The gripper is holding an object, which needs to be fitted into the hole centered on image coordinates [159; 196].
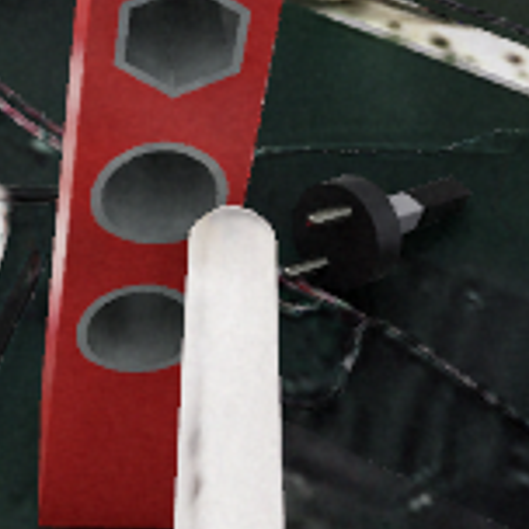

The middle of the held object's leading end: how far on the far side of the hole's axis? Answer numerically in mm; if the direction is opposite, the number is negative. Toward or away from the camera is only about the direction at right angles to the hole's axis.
10.7
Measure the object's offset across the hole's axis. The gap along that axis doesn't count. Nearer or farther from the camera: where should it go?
nearer
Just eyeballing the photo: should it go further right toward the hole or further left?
It should go further left.
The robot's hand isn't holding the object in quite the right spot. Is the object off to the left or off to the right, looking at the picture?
It's off to the right.
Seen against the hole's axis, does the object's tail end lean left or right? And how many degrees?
7 degrees left
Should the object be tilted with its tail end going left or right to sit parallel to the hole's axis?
right
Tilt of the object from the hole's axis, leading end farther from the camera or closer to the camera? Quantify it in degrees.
1 degree closer
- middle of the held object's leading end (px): (231, 229)
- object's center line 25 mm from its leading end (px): (231, 330)
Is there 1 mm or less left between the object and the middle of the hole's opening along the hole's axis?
yes
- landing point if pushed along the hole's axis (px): (231, 227)
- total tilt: 7 degrees
